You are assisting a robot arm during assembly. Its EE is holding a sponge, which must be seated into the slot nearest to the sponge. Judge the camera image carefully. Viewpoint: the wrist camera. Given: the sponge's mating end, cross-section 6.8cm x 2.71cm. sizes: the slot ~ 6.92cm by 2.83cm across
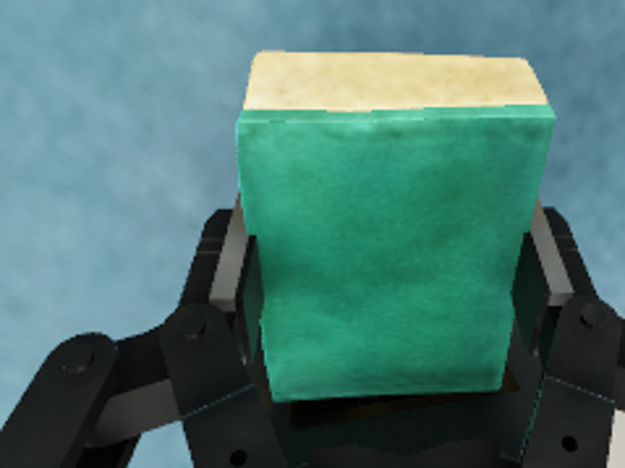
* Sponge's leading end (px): [385, 359]
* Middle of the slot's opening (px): [400, 373]
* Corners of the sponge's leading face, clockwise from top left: [280, 328], [484, 320], [499, 393], [270, 405]
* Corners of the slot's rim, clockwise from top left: [285, 357], [489, 328], [521, 390], [289, 430]
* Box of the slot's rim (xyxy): [285, 328, 521, 430]
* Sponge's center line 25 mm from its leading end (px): [387, 308]
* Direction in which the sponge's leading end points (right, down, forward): [-0.05, 0.82, 0.57]
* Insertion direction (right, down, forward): [-0.04, 0.93, 0.37]
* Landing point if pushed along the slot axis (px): [385, 367]

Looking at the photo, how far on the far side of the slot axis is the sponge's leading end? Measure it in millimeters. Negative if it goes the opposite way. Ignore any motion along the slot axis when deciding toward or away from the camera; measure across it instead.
3

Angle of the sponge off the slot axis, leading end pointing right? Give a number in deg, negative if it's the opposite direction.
0

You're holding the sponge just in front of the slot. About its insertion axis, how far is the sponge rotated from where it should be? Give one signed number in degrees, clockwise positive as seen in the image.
+9°

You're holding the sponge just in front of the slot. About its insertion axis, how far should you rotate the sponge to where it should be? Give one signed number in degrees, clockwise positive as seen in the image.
-9°

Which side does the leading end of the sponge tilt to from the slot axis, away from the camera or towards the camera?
Away
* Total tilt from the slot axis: 13 deg
